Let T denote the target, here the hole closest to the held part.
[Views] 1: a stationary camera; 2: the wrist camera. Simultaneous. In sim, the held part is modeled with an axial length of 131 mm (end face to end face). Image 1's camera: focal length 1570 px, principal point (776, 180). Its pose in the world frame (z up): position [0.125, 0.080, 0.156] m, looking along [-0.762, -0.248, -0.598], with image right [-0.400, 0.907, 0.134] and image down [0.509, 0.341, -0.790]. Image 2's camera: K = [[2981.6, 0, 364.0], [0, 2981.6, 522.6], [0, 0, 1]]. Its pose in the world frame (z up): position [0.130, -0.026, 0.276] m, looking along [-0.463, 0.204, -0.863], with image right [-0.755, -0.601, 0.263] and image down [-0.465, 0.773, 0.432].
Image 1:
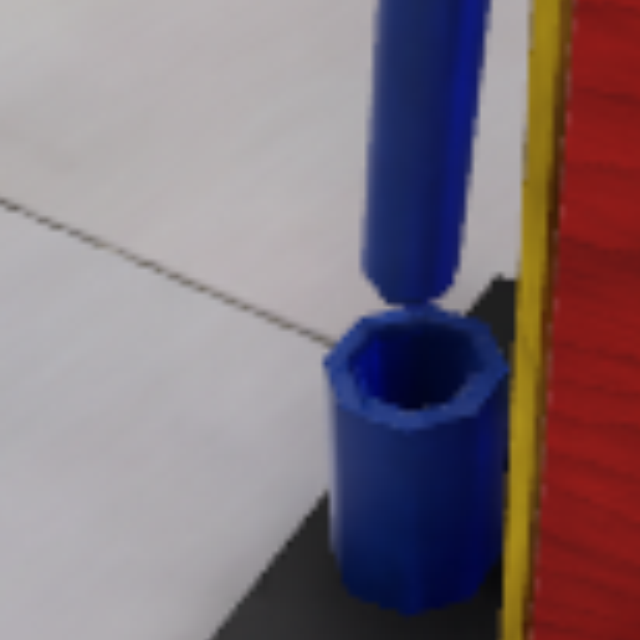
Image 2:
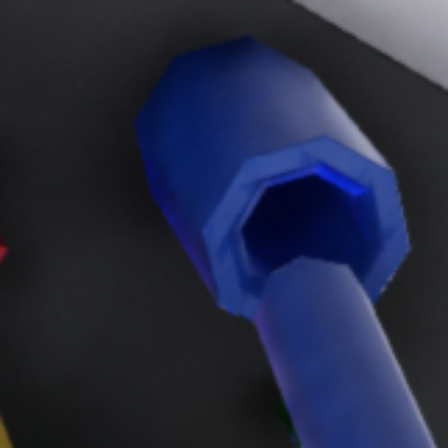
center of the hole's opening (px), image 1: (416, 363)
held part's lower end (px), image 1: (409, 284)
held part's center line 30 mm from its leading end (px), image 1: (431, 38)
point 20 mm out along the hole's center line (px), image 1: (416, 216)
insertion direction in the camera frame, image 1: [-0.13, 0.79, 0.60]
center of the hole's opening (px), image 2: (307, 240)
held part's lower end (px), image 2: (305, 294)
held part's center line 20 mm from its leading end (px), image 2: (350, 404)
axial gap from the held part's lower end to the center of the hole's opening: 14.5 mm
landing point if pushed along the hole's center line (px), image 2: (264, 234)
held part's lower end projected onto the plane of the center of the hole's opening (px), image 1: (410, 389)

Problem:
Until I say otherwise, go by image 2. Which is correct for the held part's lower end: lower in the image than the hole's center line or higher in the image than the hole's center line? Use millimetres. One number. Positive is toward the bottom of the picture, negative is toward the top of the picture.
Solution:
-1.0

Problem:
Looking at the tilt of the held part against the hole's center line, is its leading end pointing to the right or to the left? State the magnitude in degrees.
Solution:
right, 4 degrees

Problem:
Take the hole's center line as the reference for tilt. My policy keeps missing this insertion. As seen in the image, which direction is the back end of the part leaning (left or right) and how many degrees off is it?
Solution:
Left, 4 degrees

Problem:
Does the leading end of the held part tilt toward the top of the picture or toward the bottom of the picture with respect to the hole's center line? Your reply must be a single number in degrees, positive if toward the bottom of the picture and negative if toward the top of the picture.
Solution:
-4

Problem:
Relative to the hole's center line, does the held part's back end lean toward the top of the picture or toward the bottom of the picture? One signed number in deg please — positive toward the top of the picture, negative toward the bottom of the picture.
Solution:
-4
